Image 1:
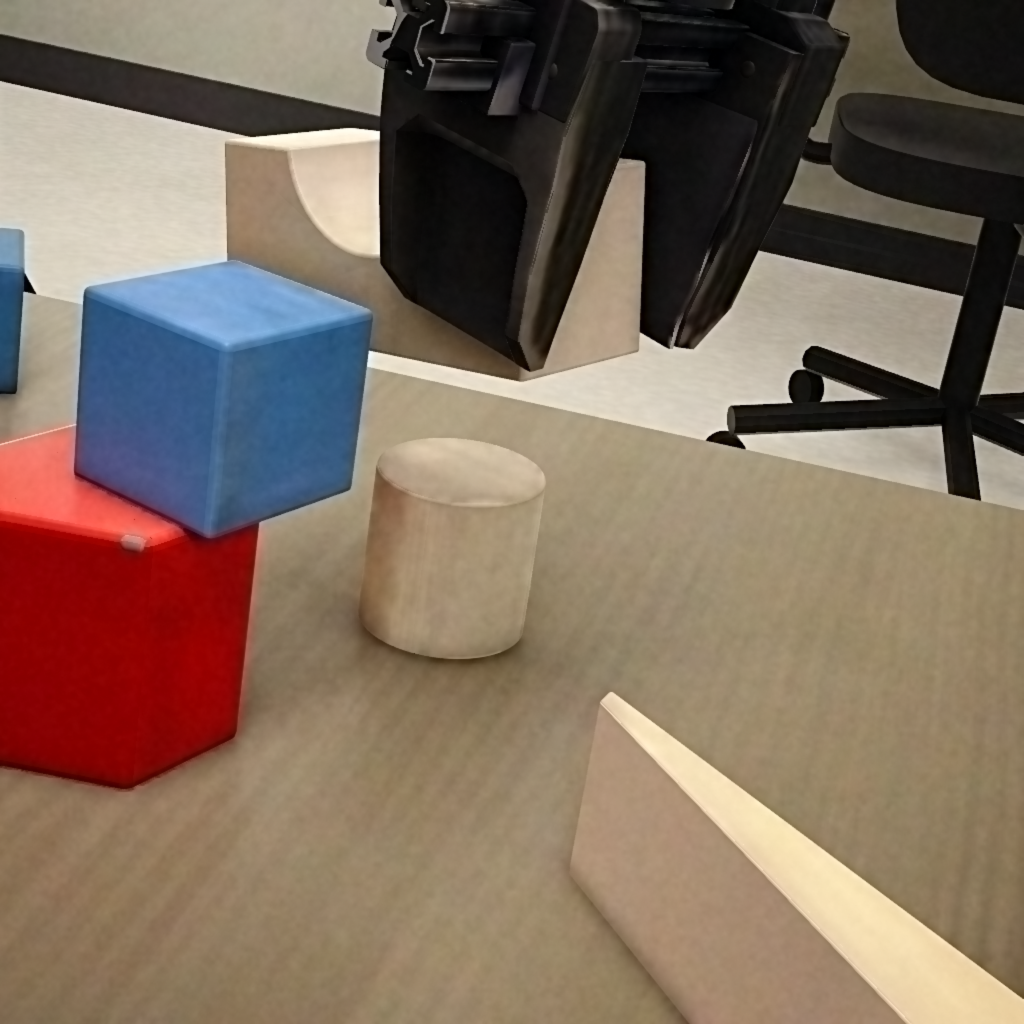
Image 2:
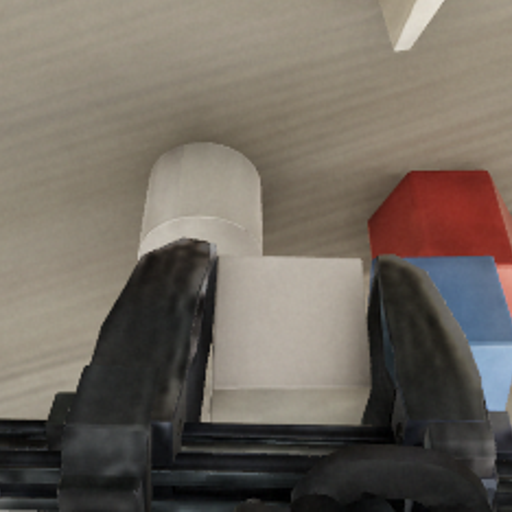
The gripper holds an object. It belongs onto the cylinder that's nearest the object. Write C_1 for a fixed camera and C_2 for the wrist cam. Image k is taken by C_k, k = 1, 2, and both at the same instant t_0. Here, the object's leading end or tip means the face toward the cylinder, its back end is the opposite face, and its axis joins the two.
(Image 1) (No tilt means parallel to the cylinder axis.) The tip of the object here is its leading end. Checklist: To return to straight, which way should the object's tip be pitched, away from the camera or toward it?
The tip should be pitched 6° away from the camera.
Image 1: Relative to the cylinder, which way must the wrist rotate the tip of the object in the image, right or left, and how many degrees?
Left, 8 degrees
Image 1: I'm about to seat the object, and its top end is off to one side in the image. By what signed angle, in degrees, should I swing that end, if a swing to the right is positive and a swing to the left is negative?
8°
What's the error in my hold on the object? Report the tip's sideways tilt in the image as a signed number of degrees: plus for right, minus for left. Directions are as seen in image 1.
8°
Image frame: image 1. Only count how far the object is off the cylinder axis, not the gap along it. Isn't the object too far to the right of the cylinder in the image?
No
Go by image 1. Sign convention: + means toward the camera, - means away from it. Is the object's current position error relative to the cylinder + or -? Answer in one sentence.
The error is +.
